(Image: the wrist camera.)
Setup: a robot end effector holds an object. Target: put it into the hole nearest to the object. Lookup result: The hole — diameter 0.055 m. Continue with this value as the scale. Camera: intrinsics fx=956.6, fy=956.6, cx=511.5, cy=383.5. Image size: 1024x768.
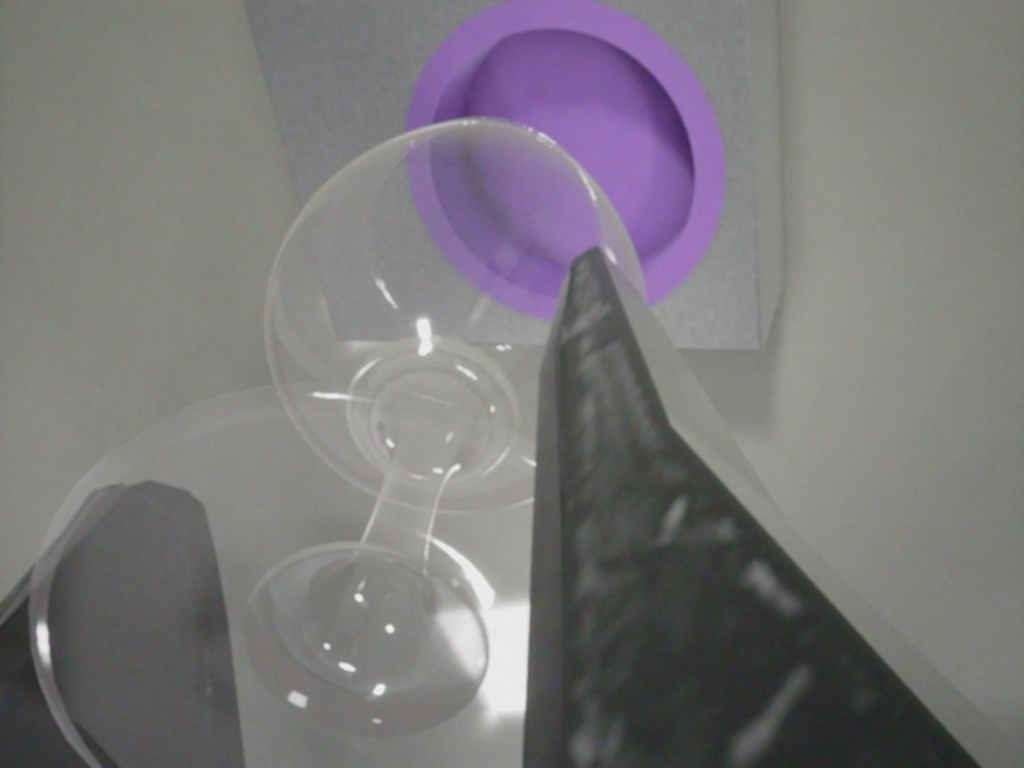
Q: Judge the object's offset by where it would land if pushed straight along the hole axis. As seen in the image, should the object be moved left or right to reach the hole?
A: Right

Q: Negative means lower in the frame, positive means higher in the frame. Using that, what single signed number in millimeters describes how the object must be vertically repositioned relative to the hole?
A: +10.5 mm

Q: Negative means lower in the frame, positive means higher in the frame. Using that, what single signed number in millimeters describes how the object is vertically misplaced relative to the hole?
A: -10.5 mm

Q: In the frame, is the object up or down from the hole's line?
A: It's down from the line in the frame.

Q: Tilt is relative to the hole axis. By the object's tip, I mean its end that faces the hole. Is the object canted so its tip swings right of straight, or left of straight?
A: Left

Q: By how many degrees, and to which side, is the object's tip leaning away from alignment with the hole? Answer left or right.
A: 17 degrees, left

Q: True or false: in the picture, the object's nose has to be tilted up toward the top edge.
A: True

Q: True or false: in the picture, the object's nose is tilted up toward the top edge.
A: False

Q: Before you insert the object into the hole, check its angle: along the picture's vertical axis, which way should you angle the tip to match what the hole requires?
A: Up
